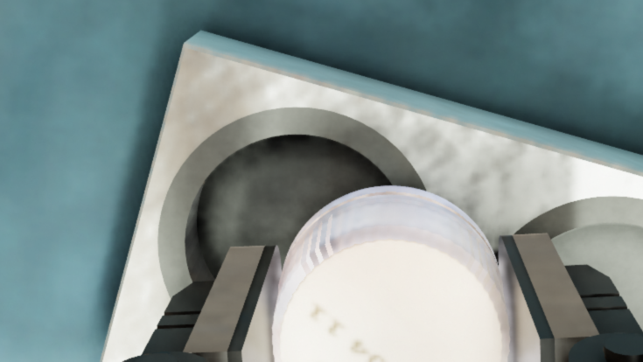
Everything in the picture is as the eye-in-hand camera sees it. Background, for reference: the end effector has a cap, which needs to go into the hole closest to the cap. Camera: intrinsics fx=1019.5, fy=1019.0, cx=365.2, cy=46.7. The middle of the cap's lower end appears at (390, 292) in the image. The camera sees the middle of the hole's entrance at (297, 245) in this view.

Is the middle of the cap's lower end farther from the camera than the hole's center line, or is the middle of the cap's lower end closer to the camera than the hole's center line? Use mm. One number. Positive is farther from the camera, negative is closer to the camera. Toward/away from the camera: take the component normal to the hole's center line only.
5.7
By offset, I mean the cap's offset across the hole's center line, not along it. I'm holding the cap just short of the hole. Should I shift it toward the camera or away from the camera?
I should shift it toward the camera.
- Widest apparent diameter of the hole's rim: 225 px
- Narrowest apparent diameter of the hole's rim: 216 px
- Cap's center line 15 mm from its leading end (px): (391, 334)
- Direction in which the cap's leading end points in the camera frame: [0.01, -0.14, 0.99]
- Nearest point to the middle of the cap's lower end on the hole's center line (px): (296, 248)
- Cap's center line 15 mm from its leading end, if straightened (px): (392, 334)
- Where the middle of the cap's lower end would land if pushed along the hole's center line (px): (390, 288)
